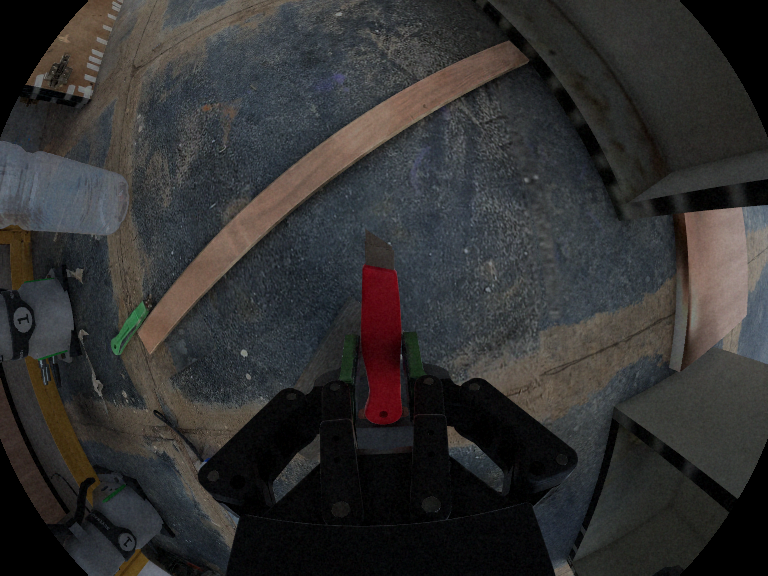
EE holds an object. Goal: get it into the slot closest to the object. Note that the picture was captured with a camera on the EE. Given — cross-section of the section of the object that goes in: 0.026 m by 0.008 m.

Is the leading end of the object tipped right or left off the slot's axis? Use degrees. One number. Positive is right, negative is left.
-1

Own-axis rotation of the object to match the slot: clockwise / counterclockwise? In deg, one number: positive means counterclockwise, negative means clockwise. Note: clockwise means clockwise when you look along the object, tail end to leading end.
-1

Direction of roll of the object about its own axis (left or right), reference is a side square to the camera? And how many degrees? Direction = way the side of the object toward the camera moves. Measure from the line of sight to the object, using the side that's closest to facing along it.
0°

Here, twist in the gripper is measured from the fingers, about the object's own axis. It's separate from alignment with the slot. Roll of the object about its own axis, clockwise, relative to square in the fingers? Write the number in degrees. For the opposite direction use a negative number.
0

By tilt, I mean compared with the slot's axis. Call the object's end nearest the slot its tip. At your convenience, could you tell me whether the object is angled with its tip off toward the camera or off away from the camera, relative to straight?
Away

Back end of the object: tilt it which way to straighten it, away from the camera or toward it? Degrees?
Away from the camera, 23°

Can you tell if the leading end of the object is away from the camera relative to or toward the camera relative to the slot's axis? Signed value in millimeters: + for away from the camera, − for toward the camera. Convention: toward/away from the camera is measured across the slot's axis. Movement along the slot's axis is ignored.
-14.5

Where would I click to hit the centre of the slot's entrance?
(383, 412)

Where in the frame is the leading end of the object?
(383, 421)

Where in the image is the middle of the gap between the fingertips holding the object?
(381, 350)

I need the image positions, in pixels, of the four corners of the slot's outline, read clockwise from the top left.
(363, 409), (403, 407), (404, 415), (362, 417)

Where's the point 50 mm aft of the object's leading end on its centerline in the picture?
(381, 374)

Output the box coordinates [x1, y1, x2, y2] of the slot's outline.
[362, 407, 404, 417]

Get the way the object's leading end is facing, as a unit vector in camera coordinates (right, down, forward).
[0.02, 0.88, 0.47]

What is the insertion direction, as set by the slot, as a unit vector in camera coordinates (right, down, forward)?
[0.06, 0.99, 0.08]

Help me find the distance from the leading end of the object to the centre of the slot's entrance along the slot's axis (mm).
0.9 mm

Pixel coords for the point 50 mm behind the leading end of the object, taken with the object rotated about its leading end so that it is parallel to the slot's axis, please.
(379, 357)

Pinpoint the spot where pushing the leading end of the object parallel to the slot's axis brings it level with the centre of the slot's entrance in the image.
(383, 422)
